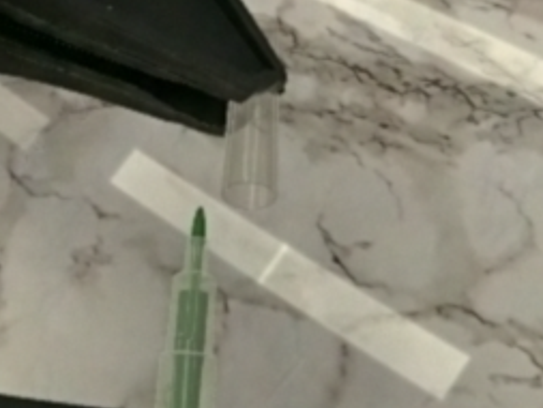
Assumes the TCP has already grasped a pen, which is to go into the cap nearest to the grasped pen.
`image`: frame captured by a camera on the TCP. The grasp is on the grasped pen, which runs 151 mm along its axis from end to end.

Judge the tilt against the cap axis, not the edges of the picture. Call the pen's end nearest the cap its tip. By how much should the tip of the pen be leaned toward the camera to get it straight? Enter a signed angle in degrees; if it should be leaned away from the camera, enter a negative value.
-11°
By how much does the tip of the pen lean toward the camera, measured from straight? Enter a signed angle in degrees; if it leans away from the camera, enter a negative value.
11°
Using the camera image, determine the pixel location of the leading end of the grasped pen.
(200, 206)
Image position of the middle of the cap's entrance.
(249, 196)
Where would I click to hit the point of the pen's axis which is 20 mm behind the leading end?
(192, 315)
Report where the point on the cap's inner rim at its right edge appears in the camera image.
(272, 197)
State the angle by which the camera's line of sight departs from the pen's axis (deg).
72
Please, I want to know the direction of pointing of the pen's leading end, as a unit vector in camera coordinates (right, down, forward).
[0.08, -0.88, 0.46]
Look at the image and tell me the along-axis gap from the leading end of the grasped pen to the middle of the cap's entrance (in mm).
2.5
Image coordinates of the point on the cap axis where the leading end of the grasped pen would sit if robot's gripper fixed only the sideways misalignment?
(248, 208)
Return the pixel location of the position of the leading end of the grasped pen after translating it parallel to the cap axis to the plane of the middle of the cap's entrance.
(201, 193)
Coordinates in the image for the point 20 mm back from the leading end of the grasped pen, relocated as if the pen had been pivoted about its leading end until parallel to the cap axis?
(191, 308)
